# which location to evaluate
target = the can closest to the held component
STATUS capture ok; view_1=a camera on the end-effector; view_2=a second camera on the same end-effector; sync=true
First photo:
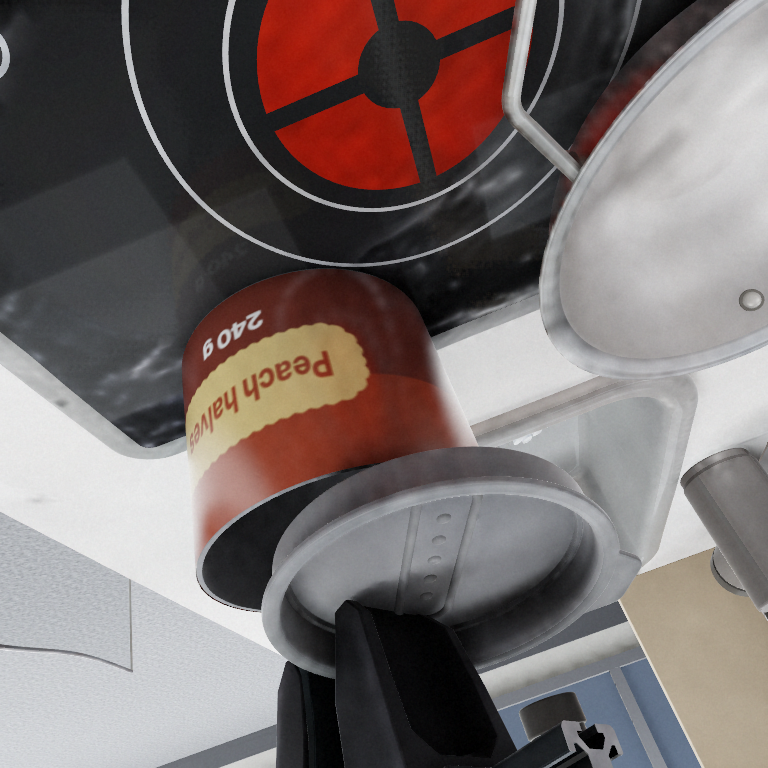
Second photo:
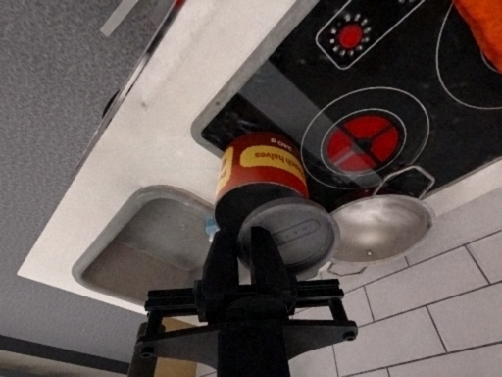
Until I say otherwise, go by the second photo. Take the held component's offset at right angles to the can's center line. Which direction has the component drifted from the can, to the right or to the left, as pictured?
It has drifted to the right.
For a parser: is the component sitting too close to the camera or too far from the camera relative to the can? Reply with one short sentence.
It is too far from the camera.
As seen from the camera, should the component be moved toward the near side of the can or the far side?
near
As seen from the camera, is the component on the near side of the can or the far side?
far
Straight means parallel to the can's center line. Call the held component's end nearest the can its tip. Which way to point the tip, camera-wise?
Toward the camera.
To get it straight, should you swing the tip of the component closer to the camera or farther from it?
closer
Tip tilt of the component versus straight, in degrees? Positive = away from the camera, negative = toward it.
+9.3°
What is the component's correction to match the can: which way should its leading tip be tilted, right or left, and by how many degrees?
Right, 6.2 degrees
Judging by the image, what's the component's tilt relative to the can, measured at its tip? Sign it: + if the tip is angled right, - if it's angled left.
-6.2°
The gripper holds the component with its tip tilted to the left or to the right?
The tip is tilted to the left.
